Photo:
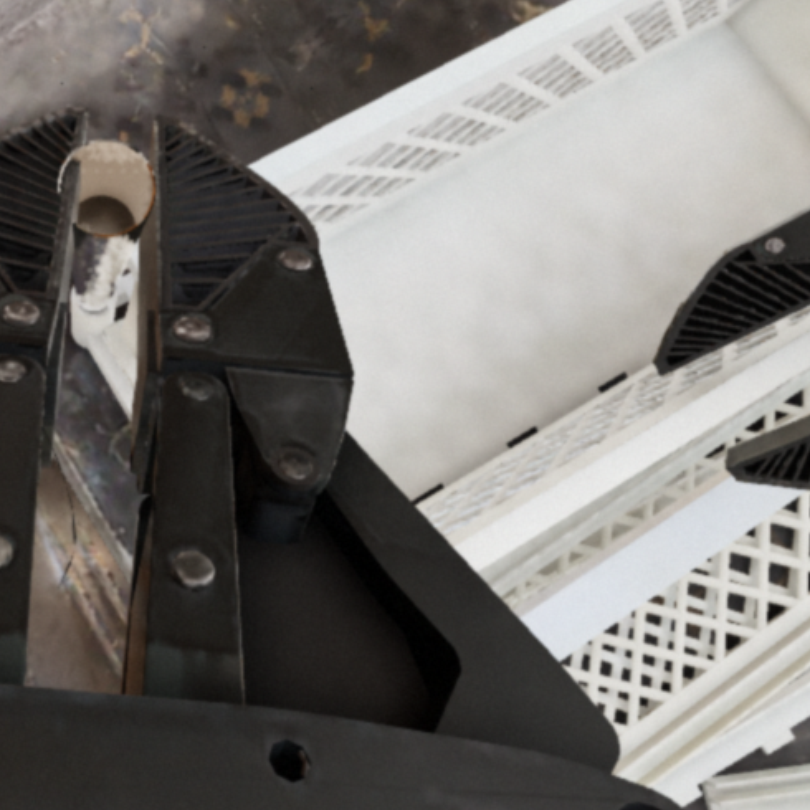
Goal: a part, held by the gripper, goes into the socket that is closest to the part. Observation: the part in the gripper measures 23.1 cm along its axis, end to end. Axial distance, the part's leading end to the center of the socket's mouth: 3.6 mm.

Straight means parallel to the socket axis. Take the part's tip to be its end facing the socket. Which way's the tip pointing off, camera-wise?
Away from the camera.

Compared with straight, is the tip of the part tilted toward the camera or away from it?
The tip is tilted 14° away from the camera.

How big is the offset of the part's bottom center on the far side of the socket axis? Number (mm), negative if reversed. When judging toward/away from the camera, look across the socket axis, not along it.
0.4
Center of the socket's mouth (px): (93, 296)
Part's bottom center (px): (94, 293)
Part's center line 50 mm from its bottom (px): (95, 283)
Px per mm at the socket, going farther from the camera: 2.2
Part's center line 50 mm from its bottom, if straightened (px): (96, 250)
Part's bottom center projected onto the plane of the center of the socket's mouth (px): (93, 295)
